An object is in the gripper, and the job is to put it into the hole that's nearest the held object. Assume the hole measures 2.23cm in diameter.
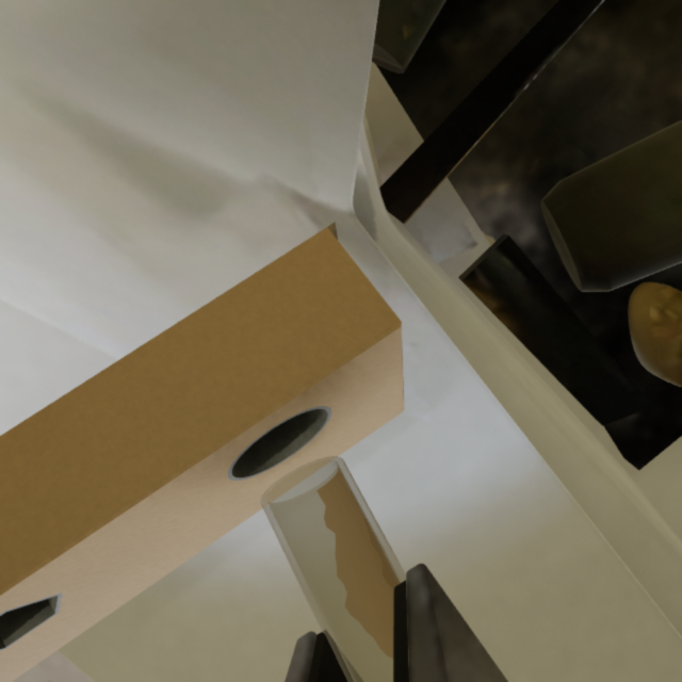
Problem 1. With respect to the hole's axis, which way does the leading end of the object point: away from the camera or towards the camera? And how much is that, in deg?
away, 4 degrees

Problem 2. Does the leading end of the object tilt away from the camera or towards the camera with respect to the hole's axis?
away

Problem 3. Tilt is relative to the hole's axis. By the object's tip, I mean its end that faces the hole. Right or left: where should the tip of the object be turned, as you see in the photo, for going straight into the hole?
left

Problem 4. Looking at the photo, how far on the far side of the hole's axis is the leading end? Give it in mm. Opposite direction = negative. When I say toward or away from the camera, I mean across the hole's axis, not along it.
9.6
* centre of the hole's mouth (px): [281, 444]
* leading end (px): [302, 481]
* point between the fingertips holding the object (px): [403, 664]
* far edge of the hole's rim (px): [289, 456]
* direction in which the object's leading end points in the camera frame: [-0.46, -0.78, 0.42]
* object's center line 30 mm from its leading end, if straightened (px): [385, 608]
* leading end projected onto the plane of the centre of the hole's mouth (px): [285, 456]
